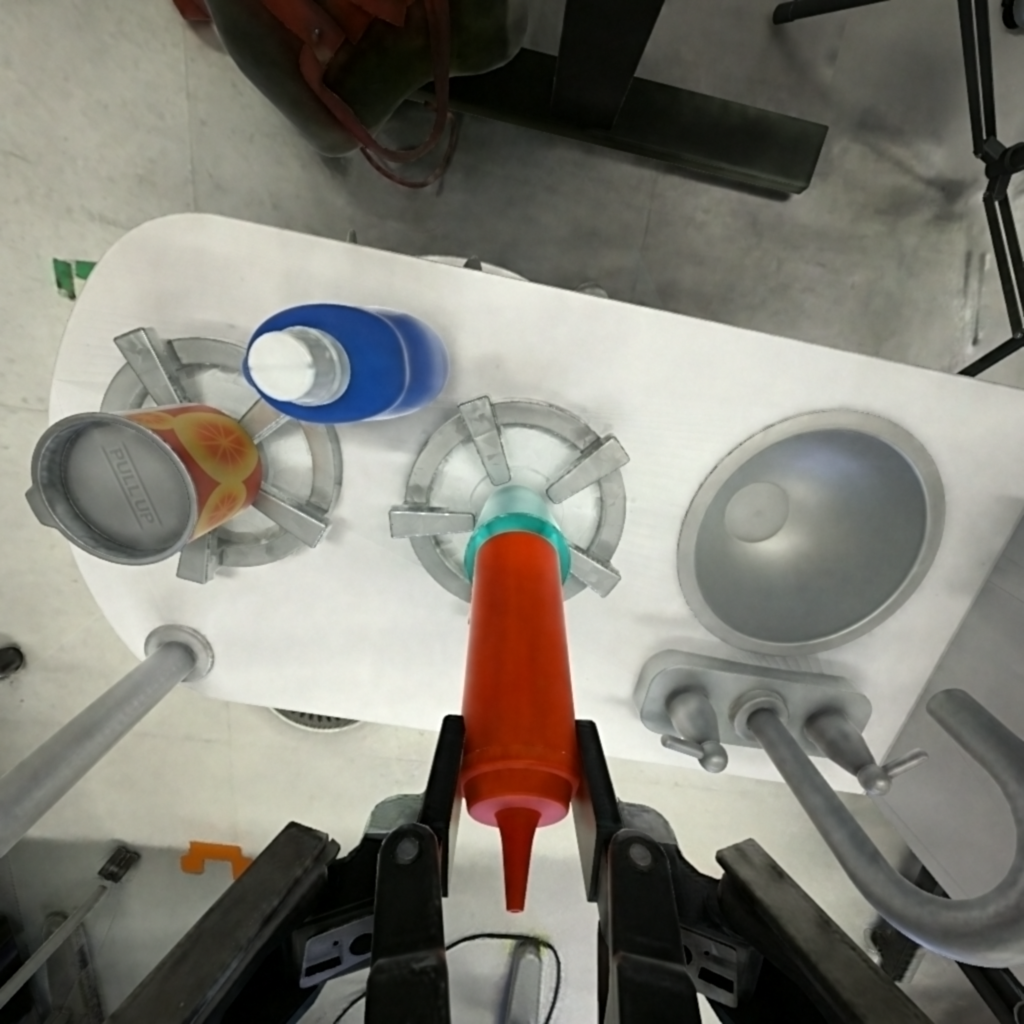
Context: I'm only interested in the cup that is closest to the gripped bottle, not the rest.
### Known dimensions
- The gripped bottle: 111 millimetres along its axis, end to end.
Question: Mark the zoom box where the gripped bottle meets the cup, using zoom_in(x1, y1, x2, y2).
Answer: zoom_in(190, 340, 800, 950)
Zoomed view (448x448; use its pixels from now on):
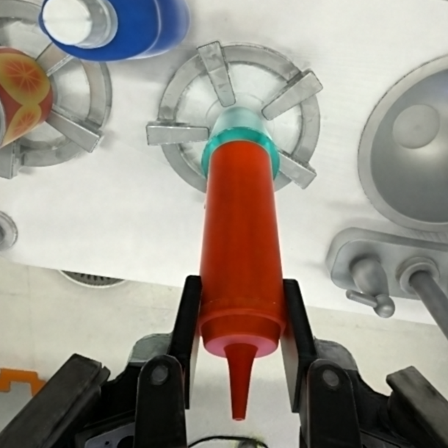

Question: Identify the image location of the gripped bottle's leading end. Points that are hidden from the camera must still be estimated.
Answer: (240, 162)

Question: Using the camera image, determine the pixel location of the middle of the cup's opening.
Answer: (240, 163)

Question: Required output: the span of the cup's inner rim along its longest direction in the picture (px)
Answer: 75

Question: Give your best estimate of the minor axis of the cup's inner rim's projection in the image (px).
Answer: 68

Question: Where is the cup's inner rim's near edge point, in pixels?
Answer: (238, 128)

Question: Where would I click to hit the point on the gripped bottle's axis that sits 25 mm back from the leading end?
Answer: (240, 198)

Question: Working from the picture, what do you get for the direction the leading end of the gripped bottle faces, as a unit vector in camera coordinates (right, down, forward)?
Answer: [0.00, -0.64, 0.76]

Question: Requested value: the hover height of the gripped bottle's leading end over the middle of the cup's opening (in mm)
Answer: 12.5

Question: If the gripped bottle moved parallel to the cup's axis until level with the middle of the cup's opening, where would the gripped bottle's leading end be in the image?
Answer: (239, 153)

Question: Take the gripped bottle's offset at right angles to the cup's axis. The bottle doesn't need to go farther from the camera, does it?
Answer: Yes, it does.

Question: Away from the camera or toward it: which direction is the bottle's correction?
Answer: Away from the camera.

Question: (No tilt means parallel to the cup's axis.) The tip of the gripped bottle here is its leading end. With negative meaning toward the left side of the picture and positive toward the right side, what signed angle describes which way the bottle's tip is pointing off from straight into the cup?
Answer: +2°

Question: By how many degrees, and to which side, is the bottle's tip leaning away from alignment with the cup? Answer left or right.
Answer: 2 degrees, right

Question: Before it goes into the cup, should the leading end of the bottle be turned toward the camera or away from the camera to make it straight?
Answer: away
